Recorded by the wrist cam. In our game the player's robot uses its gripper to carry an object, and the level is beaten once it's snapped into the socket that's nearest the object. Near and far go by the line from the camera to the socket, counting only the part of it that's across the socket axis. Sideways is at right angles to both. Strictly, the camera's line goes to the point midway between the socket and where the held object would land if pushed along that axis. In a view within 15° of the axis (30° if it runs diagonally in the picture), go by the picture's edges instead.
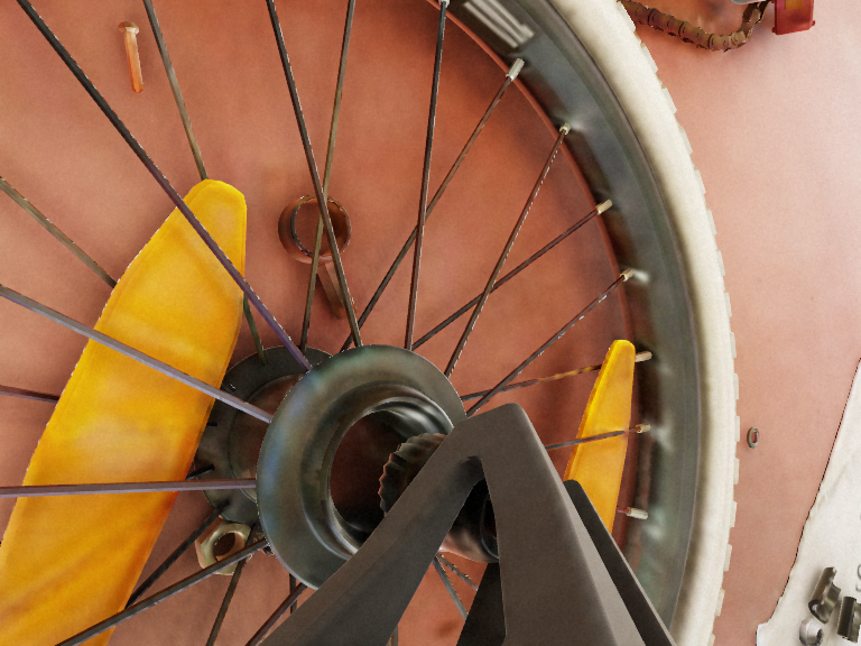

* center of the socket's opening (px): (398, 475)
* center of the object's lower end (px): (418, 484)
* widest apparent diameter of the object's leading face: 104 px
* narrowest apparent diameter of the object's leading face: 80 px
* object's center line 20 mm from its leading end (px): (475, 501)
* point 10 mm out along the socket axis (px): (423, 484)
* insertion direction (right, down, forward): [-0.59, 0.02, 0.81]
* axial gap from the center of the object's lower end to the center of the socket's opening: 2.9 mm
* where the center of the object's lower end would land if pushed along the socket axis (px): (411, 481)
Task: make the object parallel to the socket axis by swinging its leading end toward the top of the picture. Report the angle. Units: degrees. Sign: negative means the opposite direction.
1
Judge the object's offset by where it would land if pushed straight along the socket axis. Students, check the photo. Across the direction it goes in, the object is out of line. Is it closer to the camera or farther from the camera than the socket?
Farther
